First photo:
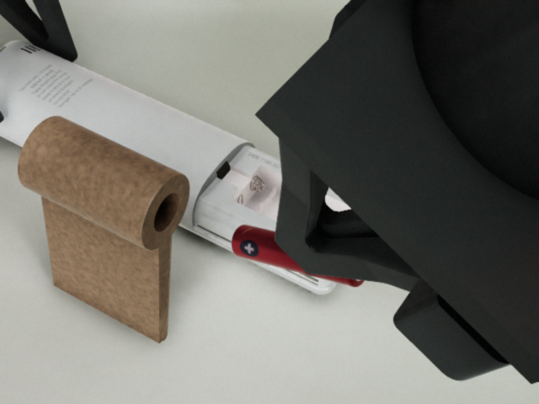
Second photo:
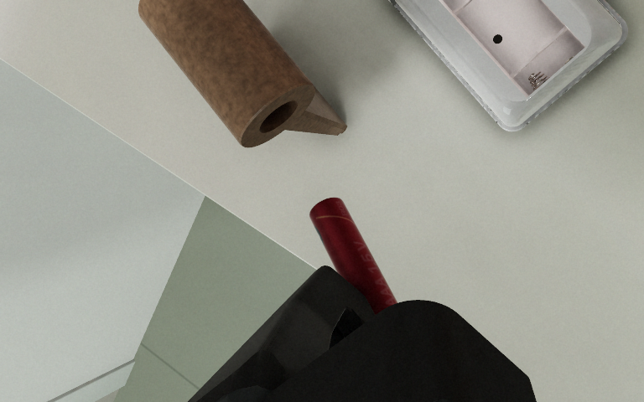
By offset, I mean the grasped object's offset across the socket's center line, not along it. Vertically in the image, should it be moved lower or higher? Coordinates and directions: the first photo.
Lower

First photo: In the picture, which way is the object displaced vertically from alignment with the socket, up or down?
Up

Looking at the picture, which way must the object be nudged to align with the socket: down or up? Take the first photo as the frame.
Down

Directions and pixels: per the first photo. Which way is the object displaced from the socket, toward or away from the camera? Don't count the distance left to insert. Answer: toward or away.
toward

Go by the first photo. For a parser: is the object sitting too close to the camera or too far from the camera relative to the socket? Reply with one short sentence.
It is too close to the camera.

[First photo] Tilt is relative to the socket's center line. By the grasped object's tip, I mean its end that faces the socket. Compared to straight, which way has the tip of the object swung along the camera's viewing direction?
Away from the camera

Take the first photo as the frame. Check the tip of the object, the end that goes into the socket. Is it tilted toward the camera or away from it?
Away from it

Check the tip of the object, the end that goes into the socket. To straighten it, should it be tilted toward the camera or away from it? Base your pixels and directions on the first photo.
Toward the camera

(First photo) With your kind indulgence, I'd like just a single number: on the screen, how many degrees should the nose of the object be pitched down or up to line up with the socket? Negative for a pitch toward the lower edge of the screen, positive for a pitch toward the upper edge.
+9°

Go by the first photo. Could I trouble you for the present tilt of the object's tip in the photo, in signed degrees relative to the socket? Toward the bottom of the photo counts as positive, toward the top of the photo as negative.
+9°
